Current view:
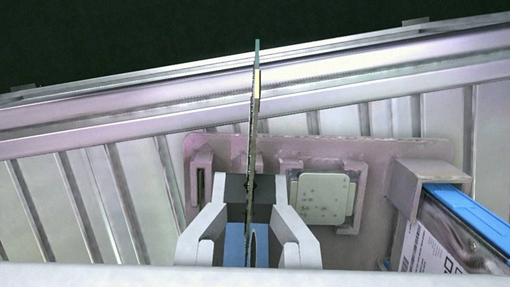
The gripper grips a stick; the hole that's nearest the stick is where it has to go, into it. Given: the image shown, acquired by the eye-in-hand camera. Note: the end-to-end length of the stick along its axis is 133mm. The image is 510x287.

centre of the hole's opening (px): [253, 253]
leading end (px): [246, 242]
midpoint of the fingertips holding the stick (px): [250, 178]
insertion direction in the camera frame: [-0.04, 0.66, 0.75]
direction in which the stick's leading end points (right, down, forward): [-0.05, 0.64, 0.76]
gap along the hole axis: 27.0 mm
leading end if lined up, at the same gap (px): [254, 235]
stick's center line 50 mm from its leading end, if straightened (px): [247, 199]
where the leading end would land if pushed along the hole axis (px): [245, 259]
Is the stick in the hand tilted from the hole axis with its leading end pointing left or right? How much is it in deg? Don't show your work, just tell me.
left, 1°
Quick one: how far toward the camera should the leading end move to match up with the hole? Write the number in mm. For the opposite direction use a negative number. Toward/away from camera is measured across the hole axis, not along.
-4.6
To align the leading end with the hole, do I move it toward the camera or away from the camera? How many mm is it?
away, 4.6 mm
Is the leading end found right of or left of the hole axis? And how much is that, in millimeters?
left, 4.9 mm
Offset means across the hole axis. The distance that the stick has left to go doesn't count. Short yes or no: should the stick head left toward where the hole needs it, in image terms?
No
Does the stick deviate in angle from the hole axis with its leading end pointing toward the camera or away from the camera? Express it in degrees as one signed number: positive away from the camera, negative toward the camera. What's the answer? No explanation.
1
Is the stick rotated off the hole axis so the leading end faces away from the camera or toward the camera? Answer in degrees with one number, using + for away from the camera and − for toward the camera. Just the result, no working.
1
